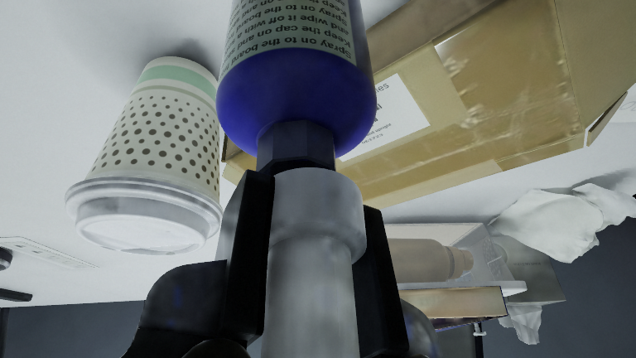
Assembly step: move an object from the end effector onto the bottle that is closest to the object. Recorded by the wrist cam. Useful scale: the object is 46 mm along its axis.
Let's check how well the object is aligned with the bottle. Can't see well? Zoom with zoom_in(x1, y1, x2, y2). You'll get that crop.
zoom_in(190, 58, 490, 358)
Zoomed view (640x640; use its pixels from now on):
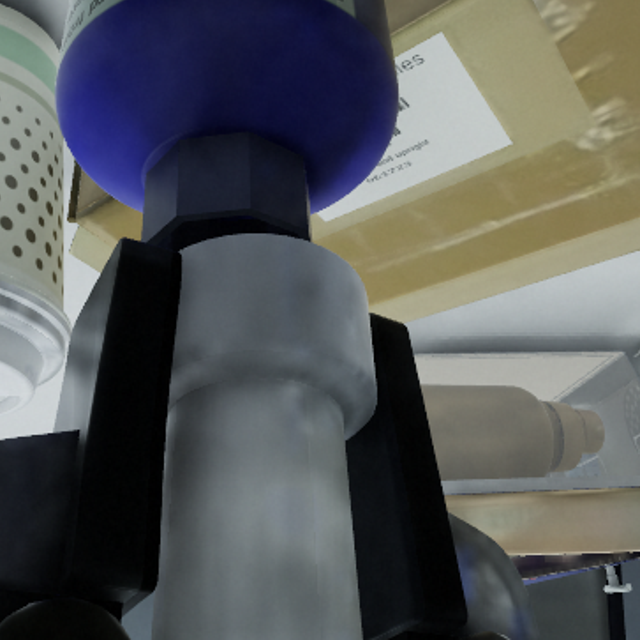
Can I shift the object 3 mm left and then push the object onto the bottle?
No. Tilt the object's rear end 11.5° away from the camera, pivoting on its leading end. Then make that move, and guide it straight on.
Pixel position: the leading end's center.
(254, 307)
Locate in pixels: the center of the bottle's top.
(230, 256)
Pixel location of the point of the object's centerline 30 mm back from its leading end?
(257, 551)
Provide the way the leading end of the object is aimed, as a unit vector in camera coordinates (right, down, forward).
[-0.03, -0.76, 0.65]
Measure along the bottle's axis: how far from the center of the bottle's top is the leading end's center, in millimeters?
8 mm
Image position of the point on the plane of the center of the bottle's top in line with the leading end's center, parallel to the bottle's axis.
(253, 256)
